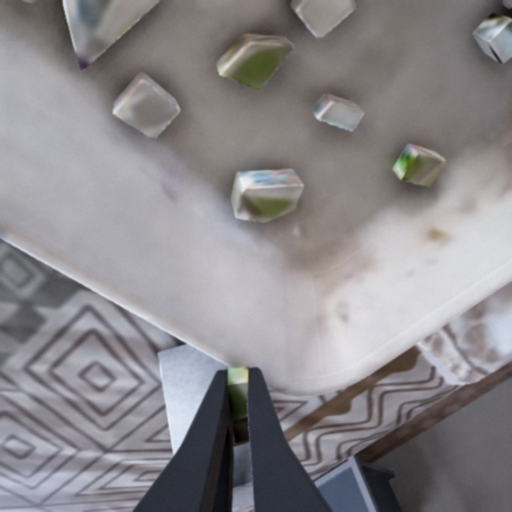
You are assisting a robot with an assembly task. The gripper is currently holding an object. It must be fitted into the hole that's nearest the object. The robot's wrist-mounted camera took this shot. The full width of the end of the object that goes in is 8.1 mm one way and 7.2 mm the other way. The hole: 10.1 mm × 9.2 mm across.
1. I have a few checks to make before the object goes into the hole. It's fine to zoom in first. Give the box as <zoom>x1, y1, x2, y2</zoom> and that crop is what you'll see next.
<zoom>170, 350, 310, 490</zoom>
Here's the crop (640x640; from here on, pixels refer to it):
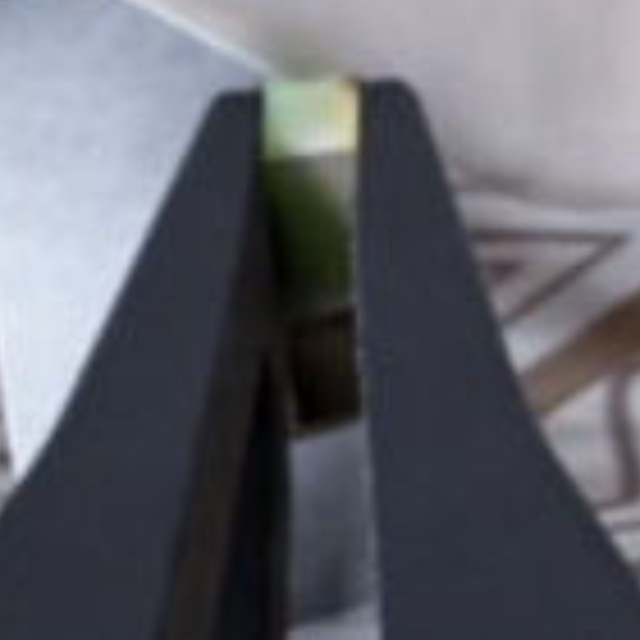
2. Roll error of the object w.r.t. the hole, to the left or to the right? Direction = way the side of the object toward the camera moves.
Left
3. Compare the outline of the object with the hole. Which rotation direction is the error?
Clockwise
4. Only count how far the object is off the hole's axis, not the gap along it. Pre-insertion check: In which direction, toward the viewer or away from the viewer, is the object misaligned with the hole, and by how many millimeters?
Toward the viewer, 2.8 mm
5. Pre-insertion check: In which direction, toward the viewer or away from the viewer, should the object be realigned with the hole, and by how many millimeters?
Away from the viewer, 2.8 mm
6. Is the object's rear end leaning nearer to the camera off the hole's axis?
No
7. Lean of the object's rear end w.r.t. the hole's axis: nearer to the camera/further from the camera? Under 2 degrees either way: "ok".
Further
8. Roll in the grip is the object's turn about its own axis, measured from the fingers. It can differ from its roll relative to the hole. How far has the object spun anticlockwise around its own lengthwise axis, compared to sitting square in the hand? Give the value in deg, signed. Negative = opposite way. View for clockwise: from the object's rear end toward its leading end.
7
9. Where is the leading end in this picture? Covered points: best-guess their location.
(327, 276)
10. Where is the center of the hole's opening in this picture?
(344, 339)
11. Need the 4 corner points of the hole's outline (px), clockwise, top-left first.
(263, 295), (388, 256), (429, 386), (298, 428)
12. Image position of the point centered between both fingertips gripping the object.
(320, 144)
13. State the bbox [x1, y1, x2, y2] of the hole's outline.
[263, 256, 429, 428]
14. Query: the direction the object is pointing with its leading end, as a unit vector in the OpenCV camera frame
[0.10, 0.93, 0.36]
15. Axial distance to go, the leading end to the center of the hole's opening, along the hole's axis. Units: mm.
13.8 mm
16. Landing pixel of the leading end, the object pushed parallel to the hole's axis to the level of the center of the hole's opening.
(349, 378)
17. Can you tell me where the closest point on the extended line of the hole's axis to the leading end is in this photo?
(322, 236)
